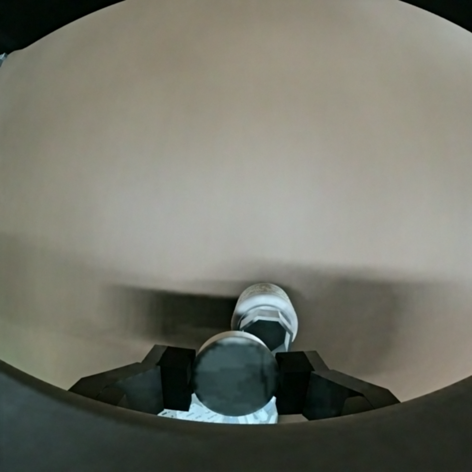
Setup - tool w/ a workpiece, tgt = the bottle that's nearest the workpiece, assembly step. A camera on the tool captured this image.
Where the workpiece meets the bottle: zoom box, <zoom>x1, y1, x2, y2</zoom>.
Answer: <zoom>170, 270, 330, 430</zoom>
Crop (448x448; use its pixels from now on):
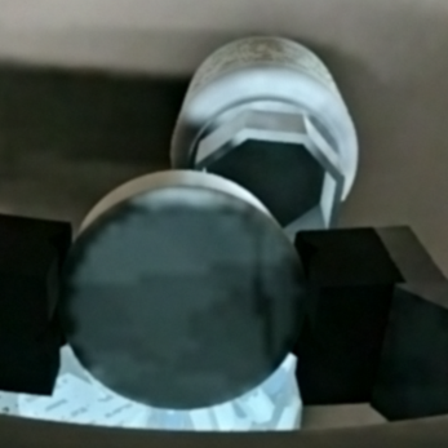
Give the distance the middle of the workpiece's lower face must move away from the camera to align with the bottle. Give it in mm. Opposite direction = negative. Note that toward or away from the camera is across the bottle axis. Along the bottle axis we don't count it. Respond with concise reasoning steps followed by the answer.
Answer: Leading end at (179, 273), bottle at (266, 200)
Gap along the axis ≈ 13.1 mm
Pushed straight on, it lands at (188, 231)
Its miss has a component of 36.8 px further from the camera
Scale that way ≈ 5.79 px/mm
Offset = 36.8 / 5.79 = 6.4 mm
=> -6.4
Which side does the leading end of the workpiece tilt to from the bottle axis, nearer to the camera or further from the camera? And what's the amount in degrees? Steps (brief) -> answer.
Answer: If it were straight, the workpiece would be seen about 31° from end-on
It's seen about 17° from end-on
Its tail end leans 31 - 17 = 14° nearer to the camera, so its leading end points further from the camera
=> further, 14 degrees
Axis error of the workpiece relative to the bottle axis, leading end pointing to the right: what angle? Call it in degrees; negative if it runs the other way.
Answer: -7
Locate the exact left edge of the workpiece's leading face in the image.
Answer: (70, 263)
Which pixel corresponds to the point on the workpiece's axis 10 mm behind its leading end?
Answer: (182, 296)
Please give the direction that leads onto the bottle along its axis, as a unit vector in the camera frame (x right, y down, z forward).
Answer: [0.09, 0.01, 1.00]
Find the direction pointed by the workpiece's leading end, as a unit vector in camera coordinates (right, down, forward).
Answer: [-0.04, 0.24, 0.97]
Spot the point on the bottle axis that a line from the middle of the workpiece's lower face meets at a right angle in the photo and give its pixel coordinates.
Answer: (268, 240)
